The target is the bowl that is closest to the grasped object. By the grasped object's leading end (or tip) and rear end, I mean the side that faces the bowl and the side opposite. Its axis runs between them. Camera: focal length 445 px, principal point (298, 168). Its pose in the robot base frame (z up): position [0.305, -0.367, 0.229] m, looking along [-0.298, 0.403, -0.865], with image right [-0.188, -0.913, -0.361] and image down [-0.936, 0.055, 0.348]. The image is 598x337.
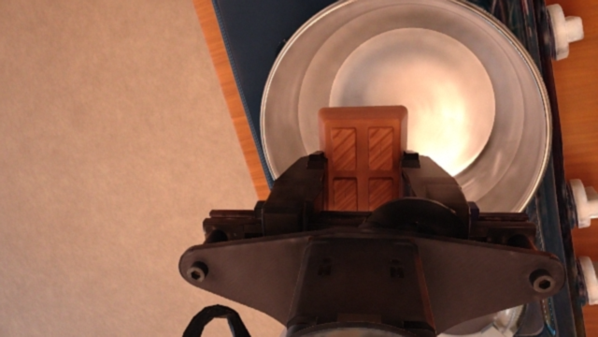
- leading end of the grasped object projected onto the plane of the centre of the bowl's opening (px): (367, 177)
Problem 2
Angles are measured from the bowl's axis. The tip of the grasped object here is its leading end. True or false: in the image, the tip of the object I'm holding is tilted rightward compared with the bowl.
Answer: False
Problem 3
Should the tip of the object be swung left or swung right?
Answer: It should be swung right.
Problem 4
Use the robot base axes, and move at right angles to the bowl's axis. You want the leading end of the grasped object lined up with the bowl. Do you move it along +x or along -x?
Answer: +x
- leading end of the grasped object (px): (363, 184)
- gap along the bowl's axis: 0.7 cm
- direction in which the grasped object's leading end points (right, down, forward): [0.13, -0.40, 0.90]
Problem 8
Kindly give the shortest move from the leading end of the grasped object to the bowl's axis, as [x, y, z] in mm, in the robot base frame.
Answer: [15.9, -11.8, 0.0]
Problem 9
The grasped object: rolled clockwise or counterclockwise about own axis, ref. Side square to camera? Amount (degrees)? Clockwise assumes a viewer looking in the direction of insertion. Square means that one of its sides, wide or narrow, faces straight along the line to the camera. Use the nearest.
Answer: 1° counterclockwise
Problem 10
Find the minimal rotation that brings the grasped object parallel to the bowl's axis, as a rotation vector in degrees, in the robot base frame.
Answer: [-13, 5, 0]
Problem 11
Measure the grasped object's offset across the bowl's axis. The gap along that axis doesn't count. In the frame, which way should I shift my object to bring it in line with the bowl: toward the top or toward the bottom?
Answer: top
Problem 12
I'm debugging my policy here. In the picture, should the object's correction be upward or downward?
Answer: Upward
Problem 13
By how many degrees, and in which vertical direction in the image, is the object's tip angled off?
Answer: 2° up
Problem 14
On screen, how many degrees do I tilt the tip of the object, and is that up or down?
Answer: 2°, down
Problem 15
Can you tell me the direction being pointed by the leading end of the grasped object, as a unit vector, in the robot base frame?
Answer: [0.08, 0.22, -0.97]
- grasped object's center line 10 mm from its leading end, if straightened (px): (357, 193)
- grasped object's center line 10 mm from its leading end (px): (362, 195)
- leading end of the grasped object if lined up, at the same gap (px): (385, 146)
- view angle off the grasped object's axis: 26°
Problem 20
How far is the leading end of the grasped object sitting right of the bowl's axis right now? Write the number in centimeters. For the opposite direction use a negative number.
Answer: -0.8
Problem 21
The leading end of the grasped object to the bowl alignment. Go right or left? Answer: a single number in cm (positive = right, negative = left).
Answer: 0.8
